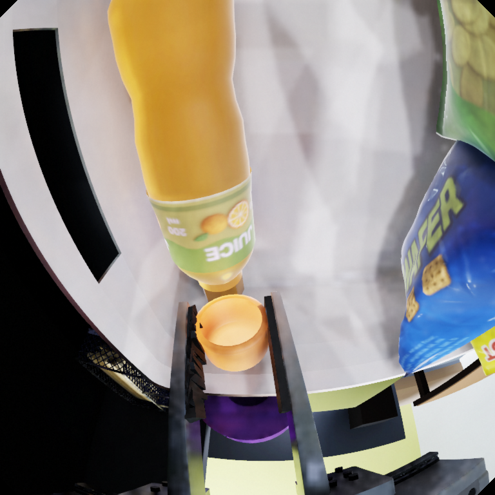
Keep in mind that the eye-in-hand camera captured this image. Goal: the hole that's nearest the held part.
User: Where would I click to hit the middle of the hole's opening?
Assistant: (248, 383)
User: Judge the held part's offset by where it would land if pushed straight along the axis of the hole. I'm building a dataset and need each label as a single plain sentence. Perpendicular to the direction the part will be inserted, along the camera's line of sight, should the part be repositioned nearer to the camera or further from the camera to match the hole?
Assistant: It should be repositioned nearer to the camera.
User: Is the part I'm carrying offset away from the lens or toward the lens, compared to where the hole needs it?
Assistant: It's offset away from the lens.
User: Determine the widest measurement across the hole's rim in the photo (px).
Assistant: 49 px
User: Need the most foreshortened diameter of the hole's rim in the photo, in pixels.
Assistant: 44 px
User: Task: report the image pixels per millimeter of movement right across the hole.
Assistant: 1.5
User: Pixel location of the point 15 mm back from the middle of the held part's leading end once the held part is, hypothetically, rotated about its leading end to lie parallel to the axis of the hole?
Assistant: (232, 329)
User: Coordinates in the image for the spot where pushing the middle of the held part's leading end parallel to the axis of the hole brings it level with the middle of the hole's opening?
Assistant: (246, 381)
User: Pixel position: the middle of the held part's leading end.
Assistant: (236, 345)
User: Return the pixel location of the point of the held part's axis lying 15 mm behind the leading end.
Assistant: (231, 326)
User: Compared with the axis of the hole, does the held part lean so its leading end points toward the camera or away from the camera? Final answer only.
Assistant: Toward
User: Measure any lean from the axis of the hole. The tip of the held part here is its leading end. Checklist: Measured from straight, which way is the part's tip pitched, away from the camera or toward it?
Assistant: The tip is pitched 7° toward the camera.
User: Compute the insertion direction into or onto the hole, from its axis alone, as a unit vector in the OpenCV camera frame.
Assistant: [0.08, 0.78, 0.62]
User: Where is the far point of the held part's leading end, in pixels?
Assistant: (231, 322)
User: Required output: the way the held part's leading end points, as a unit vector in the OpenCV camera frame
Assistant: [0.11, 0.84, 0.53]
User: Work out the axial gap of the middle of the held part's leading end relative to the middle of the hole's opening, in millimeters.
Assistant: 53.4 mm
